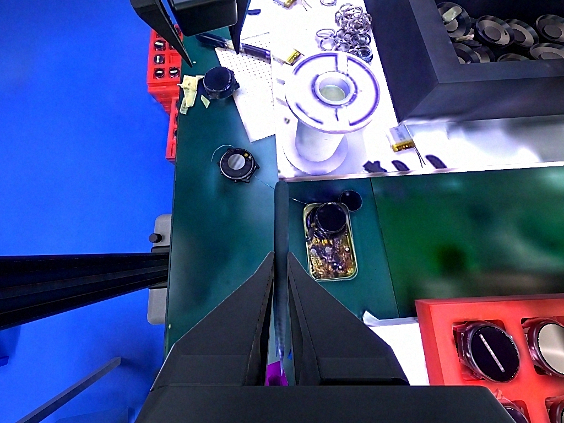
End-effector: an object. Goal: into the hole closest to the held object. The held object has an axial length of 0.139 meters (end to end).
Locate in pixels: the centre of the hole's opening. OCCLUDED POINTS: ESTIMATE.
[276, 388]
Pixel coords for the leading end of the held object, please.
[279, 365]
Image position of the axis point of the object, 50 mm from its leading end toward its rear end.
[279, 308]
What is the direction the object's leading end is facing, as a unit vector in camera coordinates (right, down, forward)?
[-0.02, 0.98, 0.19]
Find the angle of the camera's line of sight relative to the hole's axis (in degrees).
26.9°
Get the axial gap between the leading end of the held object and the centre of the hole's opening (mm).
10.1 mm
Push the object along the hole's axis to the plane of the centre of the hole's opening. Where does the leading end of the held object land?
[278, 374]
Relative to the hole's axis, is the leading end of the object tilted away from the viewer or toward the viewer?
toward
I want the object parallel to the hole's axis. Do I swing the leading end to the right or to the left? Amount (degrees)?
left, 1.0°
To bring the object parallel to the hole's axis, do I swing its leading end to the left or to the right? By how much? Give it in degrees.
left, 1.0°
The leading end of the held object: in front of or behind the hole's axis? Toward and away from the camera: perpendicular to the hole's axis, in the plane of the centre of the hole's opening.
behind
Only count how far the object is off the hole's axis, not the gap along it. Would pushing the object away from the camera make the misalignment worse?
Yes
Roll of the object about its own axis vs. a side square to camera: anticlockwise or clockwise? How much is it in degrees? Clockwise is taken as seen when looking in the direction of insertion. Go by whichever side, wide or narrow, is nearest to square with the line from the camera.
anticlockwise, 18.1°
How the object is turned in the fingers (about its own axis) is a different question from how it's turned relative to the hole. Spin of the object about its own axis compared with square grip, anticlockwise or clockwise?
anticlockwise
